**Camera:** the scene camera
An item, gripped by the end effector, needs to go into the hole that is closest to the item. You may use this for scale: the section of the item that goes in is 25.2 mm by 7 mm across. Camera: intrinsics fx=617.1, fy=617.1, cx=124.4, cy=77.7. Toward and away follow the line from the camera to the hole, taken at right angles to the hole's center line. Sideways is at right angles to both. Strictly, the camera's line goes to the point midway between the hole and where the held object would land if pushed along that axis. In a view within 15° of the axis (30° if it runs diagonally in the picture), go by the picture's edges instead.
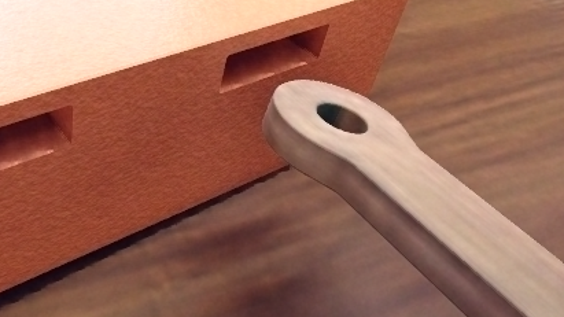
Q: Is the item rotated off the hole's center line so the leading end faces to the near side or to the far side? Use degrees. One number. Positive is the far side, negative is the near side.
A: 6
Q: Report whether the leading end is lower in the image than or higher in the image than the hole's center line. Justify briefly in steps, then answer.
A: Leading end at (290, 94), hole at (275, 57)
Gap along the axis ≈ 7.5 mm
Pushed straight in, it lands at (264, 73)
Its miss has a component of 18.9 px toward the bottom of the picture
Scale that way ≈ 4.97 px/mm
Offset = 18.9 / 4.97 = 3.8 mm
Answer: Lower
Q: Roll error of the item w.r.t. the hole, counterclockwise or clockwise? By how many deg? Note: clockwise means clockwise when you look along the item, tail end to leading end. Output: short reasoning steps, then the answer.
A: Across its leading end, its midline runs from (284, 108) to (296, 79)
Matched to the hole, that would run from (286, 108) to (293, 79)
So it's rolled about 11° clockwise
Answer: 11 deg clockwise
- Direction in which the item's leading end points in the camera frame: [-0.45, -0.53, 0.72]
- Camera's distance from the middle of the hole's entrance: 12.9 cm
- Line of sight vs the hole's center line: 58 deg
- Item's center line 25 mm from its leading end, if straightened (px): (391, 177)
